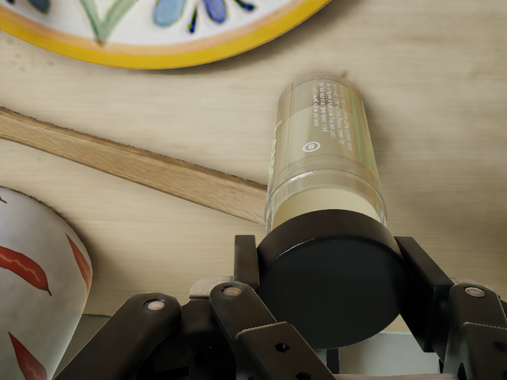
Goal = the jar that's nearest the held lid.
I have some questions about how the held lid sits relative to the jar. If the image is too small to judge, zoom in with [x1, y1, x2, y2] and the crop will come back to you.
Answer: [210, 120, 450, 360]
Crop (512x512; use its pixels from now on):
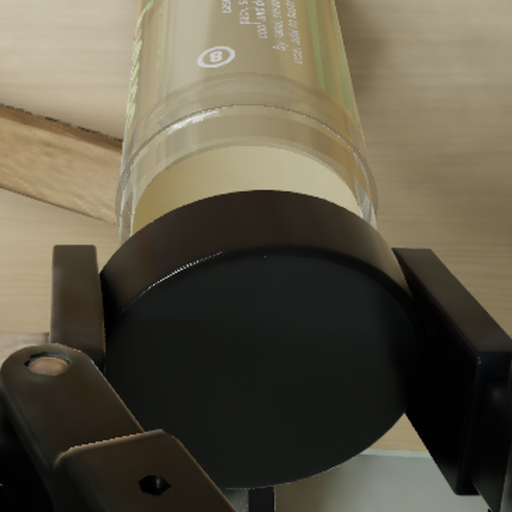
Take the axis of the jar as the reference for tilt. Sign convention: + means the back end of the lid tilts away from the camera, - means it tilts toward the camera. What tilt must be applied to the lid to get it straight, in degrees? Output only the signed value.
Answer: +3
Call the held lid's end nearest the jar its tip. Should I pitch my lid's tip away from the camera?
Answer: No.
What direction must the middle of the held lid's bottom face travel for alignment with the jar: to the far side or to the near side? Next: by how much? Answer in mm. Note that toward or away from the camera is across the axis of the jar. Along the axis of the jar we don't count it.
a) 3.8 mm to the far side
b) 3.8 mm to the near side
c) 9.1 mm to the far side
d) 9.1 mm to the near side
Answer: a
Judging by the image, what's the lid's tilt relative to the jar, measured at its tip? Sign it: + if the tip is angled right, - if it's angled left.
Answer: -8°
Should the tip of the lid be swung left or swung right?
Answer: It should be swung right.
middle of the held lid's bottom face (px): (243, 319)
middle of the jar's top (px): (245, 239)
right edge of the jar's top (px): (377, 234)
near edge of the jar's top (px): (241, 134)
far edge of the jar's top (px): (249, 329)
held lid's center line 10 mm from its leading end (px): (255, 365)
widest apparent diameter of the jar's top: 258 px
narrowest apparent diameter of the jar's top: 192 px
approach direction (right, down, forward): [0.09, -0.59, 0.80]
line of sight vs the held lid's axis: 44 degrees
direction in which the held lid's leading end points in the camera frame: [-0.05, -0.54, 0.84]
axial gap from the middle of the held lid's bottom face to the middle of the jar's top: 23.3 mm
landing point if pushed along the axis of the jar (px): (239, 223)
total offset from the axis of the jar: 3.9 mm
